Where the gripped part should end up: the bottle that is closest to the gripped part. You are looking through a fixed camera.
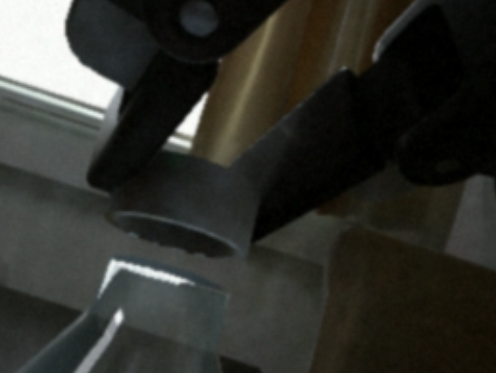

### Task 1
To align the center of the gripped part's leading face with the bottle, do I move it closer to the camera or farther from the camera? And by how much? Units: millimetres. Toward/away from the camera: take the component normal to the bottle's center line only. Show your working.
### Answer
Lower end at (175, 237), bottle at (170, 274)
Gap along the axis ≈ 7.6 mm
Pushed straight on, it lands at (163, 273)
Its miss has a component of 0.6 px closer to the camera
Scale that way ≈ 0.87 px/mm
Offset = 0.6 / 0.87 = 0.7 mm
Final answer: farther, 0.7 mm

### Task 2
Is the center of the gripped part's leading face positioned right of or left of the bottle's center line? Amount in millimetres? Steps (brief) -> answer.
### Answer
Lower end at (175, 237), bottle at (170, 274)
Gap along the axis ≈ 7.6 mm
Pushed straight on, it lands at (163, 273)
Its miss has a component of 7.1 px left
Scale that way ≈ 4.89 px/mm
Offset = 7.1 / 4.89 = 1.5 mm
Final answer: left, 1.5 mm

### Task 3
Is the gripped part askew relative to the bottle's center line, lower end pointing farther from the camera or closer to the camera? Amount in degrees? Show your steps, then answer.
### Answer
If it were straight, the gripped part would be seen about 85° from end-on
It's seen about 101° from end-on
Its back end leans 101 - 85 = 16° farther from the camera, so its lower end points closer to the camera
Final answer: closer, 16 degrees

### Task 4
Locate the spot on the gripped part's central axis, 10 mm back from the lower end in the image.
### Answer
(188, 192)

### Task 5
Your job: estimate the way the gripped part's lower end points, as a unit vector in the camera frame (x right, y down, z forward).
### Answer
[-0.26, 0.94, -0.22]

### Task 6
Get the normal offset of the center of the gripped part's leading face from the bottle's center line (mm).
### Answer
1.6 mm
